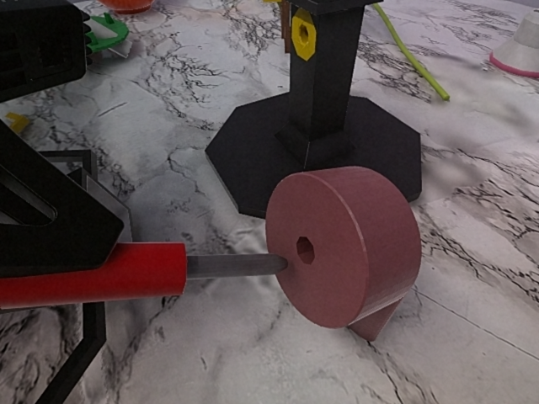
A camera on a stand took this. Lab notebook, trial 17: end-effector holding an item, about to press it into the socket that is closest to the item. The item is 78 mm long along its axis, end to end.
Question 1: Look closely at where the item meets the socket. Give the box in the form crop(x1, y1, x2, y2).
crop(190, 190, 320, 320)
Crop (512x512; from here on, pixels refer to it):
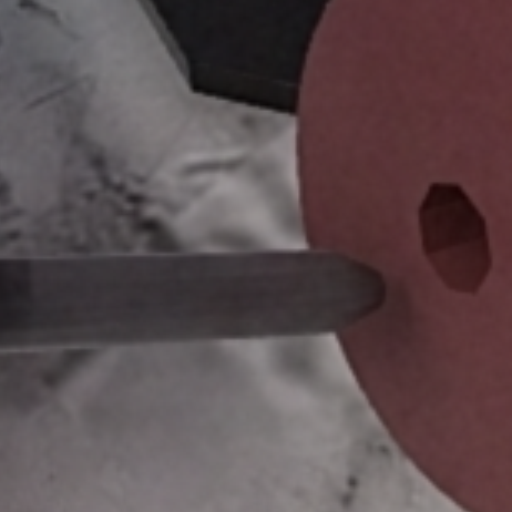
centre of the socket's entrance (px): (453, 237)
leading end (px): (379, 288)
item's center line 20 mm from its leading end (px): (168, 297)
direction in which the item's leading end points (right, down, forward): [0.90, 0.05, 0.43]
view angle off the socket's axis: 55°
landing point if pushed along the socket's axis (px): (420, 276)

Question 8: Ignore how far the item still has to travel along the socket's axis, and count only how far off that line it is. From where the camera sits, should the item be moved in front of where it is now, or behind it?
in front

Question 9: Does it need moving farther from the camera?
No.

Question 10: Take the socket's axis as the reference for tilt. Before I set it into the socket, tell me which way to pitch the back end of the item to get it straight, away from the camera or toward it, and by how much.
Toward the camera by 2°

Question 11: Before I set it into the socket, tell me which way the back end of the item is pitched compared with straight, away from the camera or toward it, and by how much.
Away from the camera by 2°
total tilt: 13°
